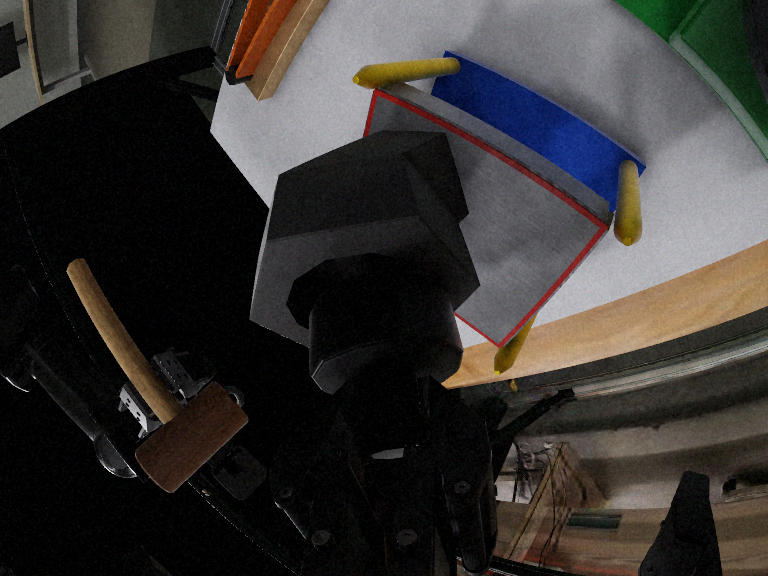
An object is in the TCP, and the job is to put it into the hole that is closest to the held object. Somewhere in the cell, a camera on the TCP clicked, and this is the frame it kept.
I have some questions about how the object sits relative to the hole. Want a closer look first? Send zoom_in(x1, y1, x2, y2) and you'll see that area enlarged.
zoom_in(170, 140, 510, 480)
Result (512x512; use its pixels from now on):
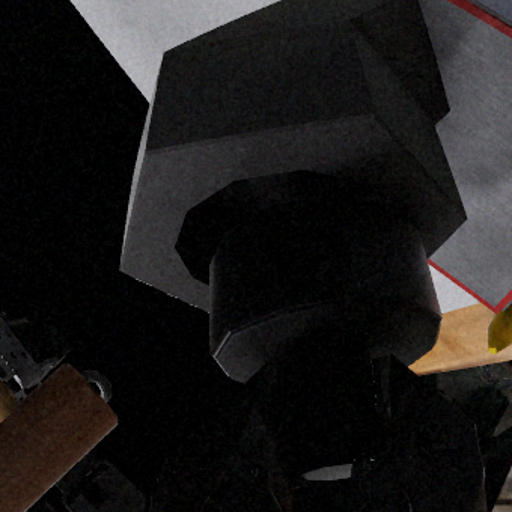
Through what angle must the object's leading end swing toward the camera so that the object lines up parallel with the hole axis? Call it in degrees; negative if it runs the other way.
0
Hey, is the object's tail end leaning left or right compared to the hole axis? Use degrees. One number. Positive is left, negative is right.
-1
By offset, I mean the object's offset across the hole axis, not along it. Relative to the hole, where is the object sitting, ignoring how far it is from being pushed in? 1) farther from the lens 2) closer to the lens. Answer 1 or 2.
1
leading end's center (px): (316, 258)
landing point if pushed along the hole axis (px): (315, 252)
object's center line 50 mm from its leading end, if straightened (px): (337, 432)
